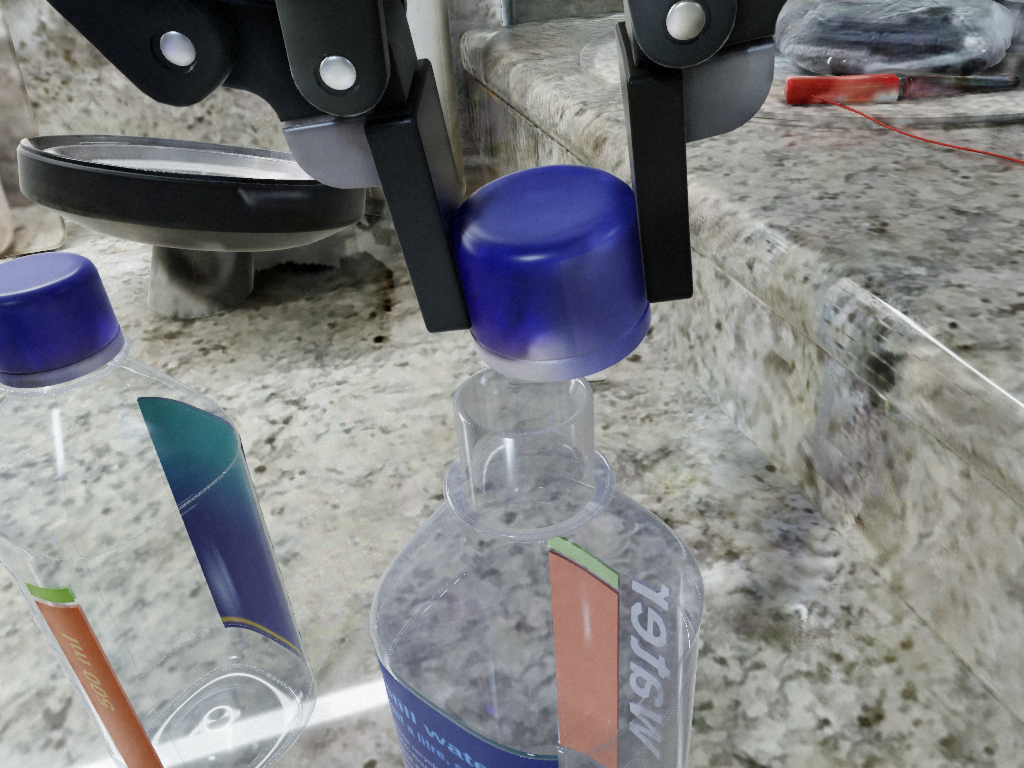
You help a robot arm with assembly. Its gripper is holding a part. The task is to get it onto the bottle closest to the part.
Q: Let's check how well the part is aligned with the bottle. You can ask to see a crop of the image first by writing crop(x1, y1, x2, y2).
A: crop(350, 20, 770, 440)
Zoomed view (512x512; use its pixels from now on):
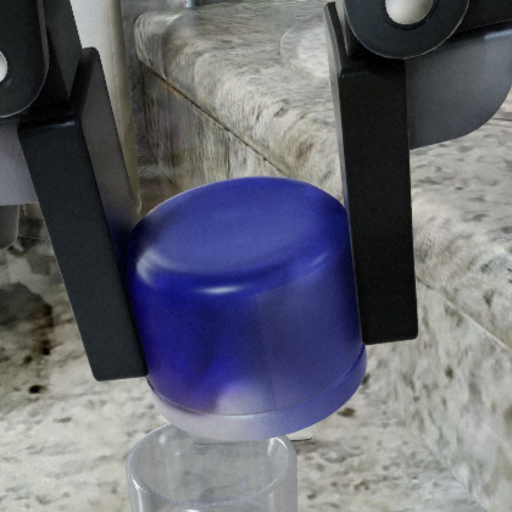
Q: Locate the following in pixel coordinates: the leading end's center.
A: (256, 370)
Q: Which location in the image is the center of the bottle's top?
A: (210, 459)
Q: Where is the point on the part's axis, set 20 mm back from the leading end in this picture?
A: (235, 246)
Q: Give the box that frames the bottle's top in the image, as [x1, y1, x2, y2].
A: [125, 414, 297, 510]
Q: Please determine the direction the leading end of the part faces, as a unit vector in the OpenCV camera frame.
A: [0.18, 0.74, 0.64]
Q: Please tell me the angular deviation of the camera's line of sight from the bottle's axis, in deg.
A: 56.1°
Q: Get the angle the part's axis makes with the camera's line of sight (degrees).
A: 53.4°
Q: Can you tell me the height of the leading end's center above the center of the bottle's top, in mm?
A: 13.4 mm
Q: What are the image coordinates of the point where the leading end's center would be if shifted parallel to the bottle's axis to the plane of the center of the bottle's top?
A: (259, 449)
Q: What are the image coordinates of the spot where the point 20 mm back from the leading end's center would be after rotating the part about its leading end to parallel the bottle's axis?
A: (251, 235)
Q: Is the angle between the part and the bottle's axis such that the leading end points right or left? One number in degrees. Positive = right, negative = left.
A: 6.3
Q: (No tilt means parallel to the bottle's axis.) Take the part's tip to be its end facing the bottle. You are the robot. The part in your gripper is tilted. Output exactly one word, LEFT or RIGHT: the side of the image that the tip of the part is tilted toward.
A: RIGHT
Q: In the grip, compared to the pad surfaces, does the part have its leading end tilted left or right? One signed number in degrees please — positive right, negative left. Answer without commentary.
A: 0.2
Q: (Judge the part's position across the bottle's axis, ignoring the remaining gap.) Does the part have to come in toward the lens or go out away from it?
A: in
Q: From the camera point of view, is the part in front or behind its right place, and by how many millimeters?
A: Behind, 1.9 mm
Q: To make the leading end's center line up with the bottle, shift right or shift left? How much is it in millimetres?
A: left, 7.3 mm
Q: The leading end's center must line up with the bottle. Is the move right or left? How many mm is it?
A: left, 7.3 mm
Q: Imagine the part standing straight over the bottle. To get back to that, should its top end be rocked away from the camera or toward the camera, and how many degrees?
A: Away from the camera, 7.8 degrees.
